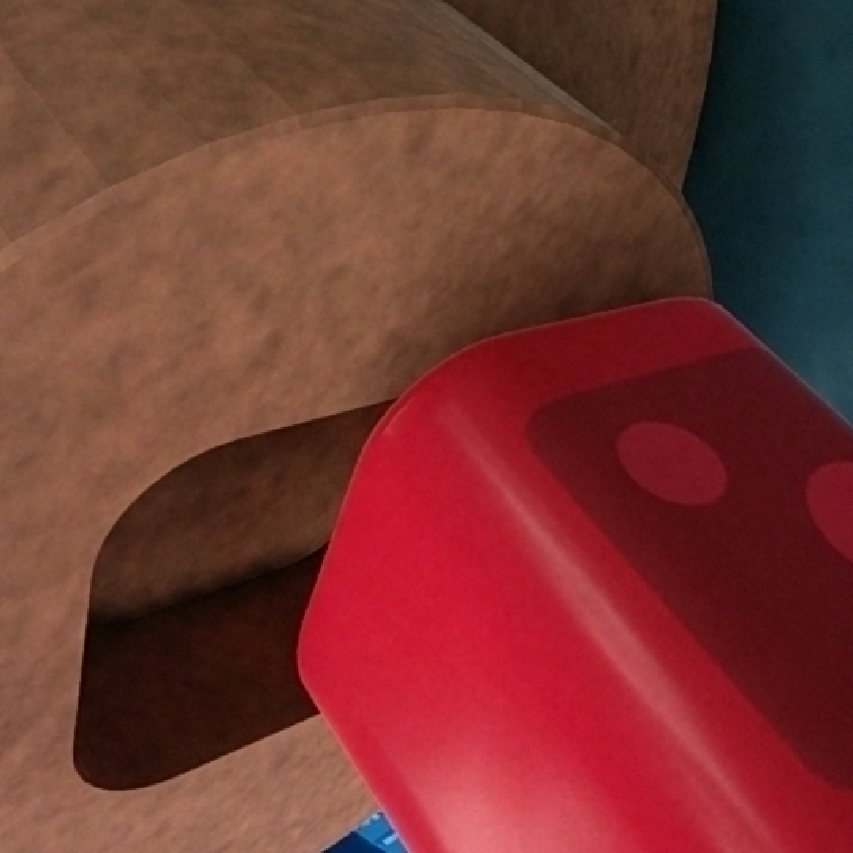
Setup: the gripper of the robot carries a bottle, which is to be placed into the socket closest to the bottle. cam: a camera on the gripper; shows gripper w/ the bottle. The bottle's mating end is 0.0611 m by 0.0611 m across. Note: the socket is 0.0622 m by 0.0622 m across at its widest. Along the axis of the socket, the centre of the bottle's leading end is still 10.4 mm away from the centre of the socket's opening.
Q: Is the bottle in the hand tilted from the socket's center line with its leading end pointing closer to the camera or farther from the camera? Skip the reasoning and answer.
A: Closer

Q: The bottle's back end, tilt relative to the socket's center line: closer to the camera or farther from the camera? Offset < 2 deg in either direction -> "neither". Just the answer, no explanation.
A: Farther

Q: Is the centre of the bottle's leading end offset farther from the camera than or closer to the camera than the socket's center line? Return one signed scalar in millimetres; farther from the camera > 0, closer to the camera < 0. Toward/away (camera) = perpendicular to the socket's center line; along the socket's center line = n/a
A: -5

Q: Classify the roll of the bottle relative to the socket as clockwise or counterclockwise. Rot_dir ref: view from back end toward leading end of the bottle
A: Clockwise

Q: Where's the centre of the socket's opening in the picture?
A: [311, 585]

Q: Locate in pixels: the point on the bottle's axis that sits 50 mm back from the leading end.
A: [761, 774]

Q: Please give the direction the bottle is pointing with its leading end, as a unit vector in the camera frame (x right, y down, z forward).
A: [-0.62, -0.58, 0.53]

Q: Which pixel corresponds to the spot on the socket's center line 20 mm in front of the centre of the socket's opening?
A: [387, 692]

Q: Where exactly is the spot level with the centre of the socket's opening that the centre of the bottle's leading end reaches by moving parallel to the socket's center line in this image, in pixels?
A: [467, 428]

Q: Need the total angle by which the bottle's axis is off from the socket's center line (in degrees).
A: 4 deg
